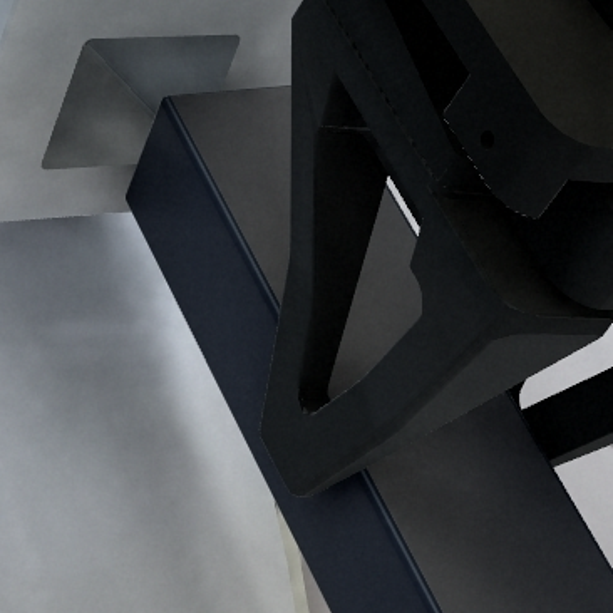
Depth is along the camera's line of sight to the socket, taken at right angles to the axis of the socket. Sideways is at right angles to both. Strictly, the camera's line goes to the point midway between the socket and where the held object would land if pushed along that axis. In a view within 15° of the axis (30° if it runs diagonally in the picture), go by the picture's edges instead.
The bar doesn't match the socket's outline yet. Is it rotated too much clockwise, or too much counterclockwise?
It's rotated too much counterclockwise.
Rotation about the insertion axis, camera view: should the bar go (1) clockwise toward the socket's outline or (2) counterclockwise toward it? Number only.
1
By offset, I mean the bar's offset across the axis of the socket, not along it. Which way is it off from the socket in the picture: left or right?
Right
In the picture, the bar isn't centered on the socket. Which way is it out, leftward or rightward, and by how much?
Rightward, 6 mm
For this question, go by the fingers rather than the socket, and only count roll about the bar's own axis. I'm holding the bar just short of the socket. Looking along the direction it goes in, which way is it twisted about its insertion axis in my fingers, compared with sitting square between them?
Counterclockwise
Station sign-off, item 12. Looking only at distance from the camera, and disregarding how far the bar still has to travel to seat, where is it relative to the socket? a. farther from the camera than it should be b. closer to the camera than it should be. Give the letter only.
a
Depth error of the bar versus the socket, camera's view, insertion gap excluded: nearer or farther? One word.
farther
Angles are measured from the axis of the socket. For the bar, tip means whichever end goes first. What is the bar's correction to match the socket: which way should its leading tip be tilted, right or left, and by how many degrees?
Left, 12 degrees
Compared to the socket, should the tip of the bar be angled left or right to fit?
Left.
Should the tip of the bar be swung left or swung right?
It should be swung left.
